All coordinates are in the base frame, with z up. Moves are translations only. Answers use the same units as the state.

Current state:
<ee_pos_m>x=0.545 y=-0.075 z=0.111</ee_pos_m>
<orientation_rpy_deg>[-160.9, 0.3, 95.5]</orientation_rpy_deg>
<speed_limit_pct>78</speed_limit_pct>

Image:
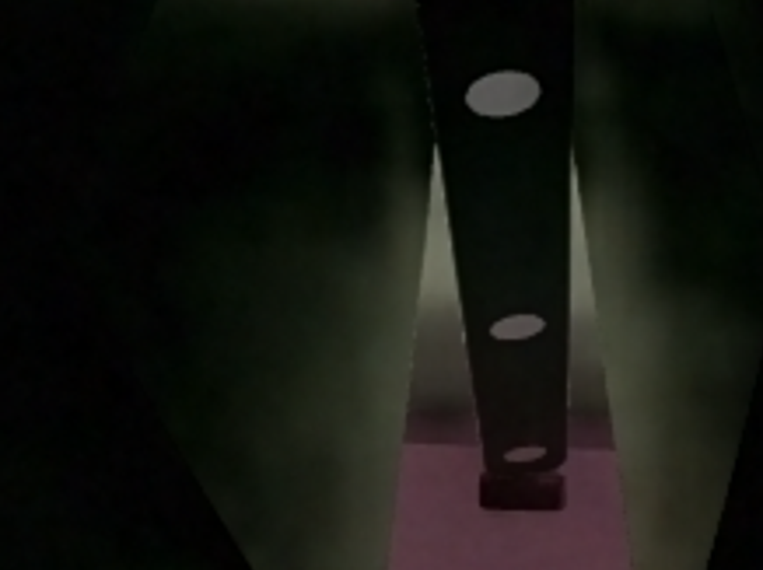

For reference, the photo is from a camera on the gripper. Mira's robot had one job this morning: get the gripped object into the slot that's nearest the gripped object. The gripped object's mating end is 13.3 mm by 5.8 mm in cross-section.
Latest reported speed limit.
78%
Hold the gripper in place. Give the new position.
x=0.545 y=-0.075 z=0.111
